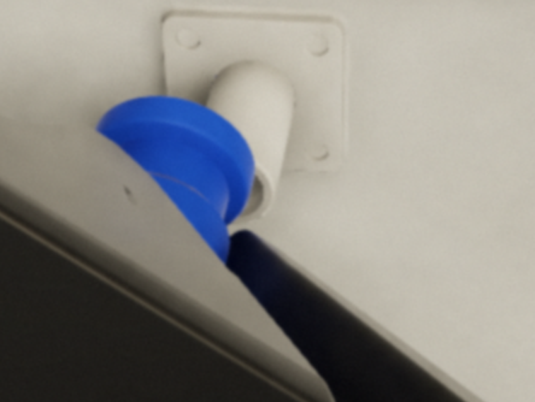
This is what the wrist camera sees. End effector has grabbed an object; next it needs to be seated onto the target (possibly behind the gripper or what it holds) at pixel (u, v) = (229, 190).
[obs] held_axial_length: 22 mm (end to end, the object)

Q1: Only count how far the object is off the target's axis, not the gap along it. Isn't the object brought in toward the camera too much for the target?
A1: Yes
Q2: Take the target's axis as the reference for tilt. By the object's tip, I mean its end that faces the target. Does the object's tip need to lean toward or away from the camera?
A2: It needs to lean away from the camera.
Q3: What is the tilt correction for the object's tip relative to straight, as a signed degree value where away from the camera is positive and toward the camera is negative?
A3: +8.2°
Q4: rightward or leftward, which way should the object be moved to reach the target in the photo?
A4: rightward
